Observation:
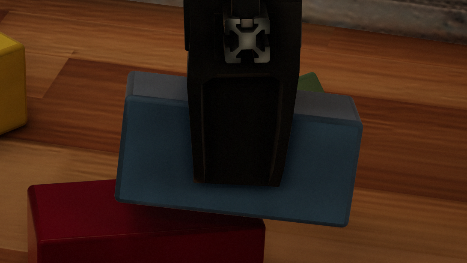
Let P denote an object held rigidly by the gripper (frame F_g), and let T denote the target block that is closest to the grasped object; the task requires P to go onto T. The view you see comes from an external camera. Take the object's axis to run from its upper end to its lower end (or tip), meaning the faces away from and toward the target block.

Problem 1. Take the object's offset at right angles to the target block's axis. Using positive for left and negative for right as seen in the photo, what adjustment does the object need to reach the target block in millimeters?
+22 mm
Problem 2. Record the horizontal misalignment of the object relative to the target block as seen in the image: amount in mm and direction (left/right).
22 mm right
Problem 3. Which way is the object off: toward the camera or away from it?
Toward the camera, 12 mm.
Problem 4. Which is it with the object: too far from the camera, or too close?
Too close to the camera, 12 mm.
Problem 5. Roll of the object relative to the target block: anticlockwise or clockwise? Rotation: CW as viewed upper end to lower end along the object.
clockwise
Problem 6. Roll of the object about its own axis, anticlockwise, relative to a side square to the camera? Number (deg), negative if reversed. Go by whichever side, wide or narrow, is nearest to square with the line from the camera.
4
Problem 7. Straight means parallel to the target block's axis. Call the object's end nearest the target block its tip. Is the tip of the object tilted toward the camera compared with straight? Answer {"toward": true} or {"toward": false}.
{"toward": true}
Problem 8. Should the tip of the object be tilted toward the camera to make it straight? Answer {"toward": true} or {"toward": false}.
{"toward": false}
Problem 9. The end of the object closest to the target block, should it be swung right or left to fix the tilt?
It should be swung right.
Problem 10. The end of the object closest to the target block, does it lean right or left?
It leans left.
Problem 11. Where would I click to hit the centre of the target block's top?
(144, 203)
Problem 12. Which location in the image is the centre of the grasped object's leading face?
(229, 199)
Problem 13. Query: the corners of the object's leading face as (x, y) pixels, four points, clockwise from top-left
(117, 171), (338, 196), (348, 229), (113, 203)
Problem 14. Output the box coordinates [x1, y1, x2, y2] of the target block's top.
[26, 167, 267, 242]
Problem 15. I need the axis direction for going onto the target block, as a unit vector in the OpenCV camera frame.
[-0.02, 0.88, 0.48]
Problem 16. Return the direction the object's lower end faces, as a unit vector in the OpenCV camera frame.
[-0.12, 0.96, 0.25]
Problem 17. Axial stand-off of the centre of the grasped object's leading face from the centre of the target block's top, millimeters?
9 mm
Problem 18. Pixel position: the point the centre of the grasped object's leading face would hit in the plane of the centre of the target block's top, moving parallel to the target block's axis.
(228, 228)
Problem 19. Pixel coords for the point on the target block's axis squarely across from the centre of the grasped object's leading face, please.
(144, 175)
